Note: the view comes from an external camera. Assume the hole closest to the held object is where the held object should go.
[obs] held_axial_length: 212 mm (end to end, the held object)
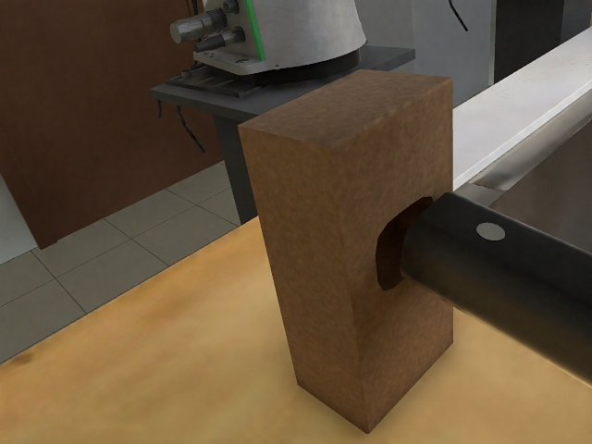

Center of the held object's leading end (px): [425, 232]
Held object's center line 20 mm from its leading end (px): [490, 265]
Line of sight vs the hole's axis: 60.2 degrees
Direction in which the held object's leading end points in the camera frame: [-0.70, -0.42, 0.57]
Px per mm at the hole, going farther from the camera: 1.8
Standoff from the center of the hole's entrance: 1.5 mm
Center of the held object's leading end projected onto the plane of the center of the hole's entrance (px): [420, 230]
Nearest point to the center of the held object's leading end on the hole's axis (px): [412, 244]
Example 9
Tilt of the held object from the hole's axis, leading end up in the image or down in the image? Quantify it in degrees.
7.7 degrees up
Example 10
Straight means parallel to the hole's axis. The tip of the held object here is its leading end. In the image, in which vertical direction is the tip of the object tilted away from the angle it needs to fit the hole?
Up
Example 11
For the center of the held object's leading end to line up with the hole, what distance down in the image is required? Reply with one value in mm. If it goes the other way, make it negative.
+4.3
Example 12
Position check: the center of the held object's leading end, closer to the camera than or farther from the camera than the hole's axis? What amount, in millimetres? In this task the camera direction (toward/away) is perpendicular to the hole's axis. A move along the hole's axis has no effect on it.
4.5 mm farther
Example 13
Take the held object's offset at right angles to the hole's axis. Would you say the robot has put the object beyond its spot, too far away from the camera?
Yes
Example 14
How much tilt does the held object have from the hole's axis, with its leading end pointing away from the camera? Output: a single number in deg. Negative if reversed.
-6.5
